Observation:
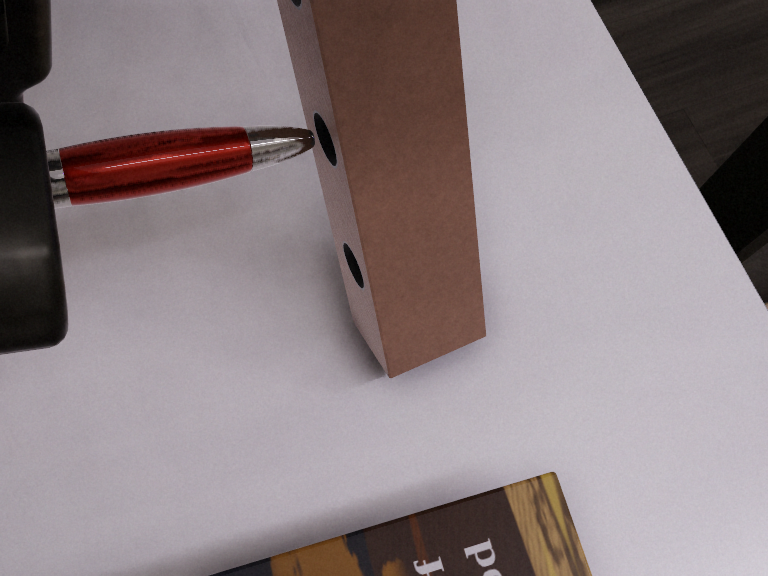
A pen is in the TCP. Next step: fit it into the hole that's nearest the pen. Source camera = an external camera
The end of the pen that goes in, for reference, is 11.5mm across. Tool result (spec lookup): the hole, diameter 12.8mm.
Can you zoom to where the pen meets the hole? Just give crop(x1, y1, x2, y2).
crop(90, 0, 400, 310)
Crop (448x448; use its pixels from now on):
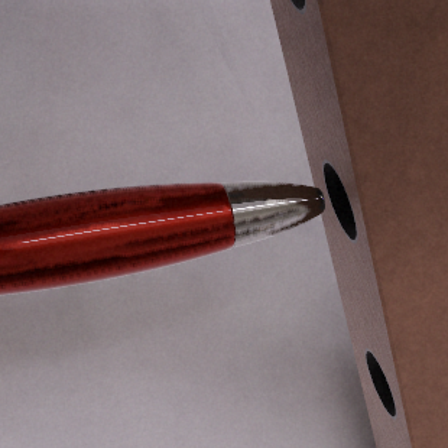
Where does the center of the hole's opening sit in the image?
[339, 201]
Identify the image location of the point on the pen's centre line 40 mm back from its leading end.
[59, 243]
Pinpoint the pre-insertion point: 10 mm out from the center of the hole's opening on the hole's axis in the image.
[281, 223]
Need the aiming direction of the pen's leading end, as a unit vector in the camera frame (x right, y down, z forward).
[0.93, -0.21, 0.31]
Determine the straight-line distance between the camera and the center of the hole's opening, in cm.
19.6 cm
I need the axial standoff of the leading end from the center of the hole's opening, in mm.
3 mm
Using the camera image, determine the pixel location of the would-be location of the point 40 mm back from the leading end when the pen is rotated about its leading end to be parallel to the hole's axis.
[73, 291]
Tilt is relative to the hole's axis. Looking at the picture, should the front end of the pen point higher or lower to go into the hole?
higher
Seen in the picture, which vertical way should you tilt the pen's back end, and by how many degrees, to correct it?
Down, 10°
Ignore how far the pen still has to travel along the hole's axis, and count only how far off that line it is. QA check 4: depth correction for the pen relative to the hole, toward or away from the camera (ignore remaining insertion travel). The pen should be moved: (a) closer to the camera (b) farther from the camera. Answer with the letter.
b
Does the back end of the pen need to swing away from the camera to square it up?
Yes
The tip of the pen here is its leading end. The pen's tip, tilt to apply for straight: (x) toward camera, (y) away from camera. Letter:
x
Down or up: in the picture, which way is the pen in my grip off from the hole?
up
